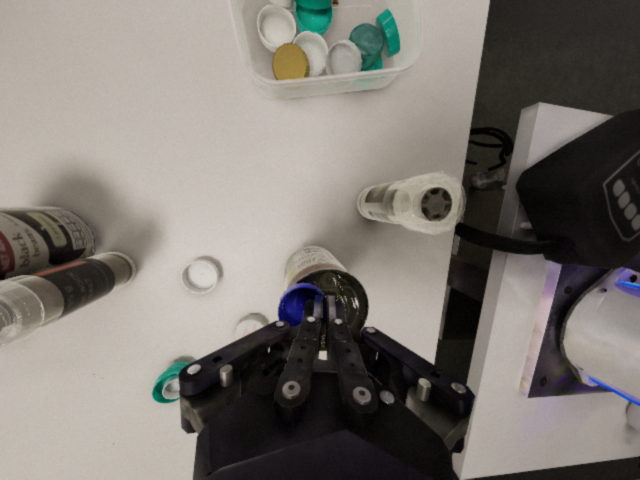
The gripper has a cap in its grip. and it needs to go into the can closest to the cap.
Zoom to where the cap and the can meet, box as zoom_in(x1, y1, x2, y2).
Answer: zoom_in(160, 130, 410, 380)
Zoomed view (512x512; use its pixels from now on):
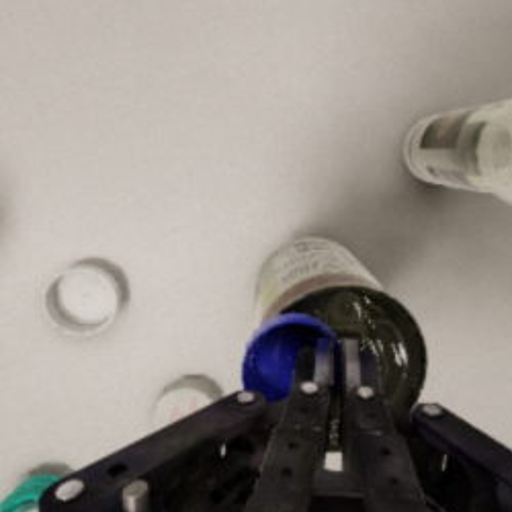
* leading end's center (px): (292,357)
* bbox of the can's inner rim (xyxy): [253, 286, 425, 450]
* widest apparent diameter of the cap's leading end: 97 px
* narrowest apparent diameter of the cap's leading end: 89 px
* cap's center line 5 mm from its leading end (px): (293,363)
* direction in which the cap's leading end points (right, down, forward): [-0.16, -0.16, 0.97]
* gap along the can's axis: 1.6 mm
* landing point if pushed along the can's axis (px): (291,355)
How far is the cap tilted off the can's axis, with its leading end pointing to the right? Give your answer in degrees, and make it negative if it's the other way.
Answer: -0.3
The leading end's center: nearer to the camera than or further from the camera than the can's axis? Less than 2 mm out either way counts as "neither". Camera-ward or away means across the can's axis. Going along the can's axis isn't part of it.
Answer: nearer
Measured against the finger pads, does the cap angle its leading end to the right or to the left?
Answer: left
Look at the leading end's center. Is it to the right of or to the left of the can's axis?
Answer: left
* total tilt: 0.3°
